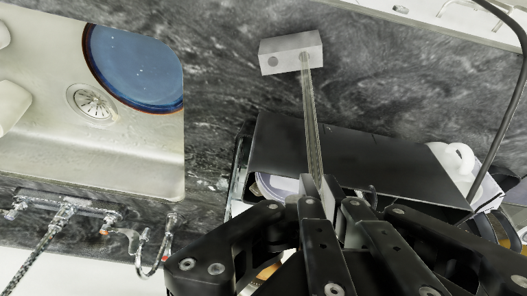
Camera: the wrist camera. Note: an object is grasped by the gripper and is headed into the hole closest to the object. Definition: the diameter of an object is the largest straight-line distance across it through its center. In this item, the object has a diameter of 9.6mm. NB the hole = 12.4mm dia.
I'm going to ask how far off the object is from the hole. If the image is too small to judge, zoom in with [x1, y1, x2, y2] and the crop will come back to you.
[250, 10, 350, 110]
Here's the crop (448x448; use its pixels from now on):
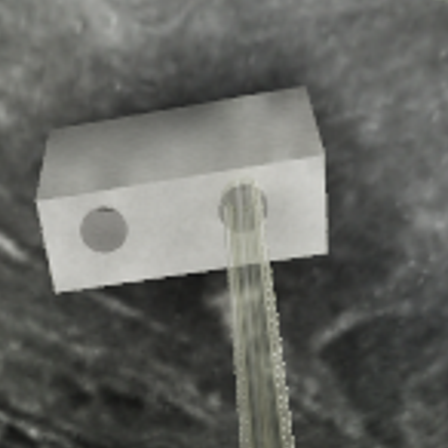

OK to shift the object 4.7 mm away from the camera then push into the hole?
No. Swing the object's back end 5 deg towards the camera, pivoting on its leading end. Then make that move, and slide it straight in.

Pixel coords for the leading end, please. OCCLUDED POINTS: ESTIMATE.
x=241, y=194

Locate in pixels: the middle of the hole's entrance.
x=243, y=208

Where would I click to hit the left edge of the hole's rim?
x=218, y=213

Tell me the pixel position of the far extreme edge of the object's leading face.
x=243, y=211

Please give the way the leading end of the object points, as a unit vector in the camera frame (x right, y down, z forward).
[0.06, -0.74, 0.67]

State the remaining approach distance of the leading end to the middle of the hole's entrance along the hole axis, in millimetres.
2.0 mm

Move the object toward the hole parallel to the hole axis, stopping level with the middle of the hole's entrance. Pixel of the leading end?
x=240, y=190

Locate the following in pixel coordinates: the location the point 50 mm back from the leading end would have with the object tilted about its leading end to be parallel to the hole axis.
x=253, y=288
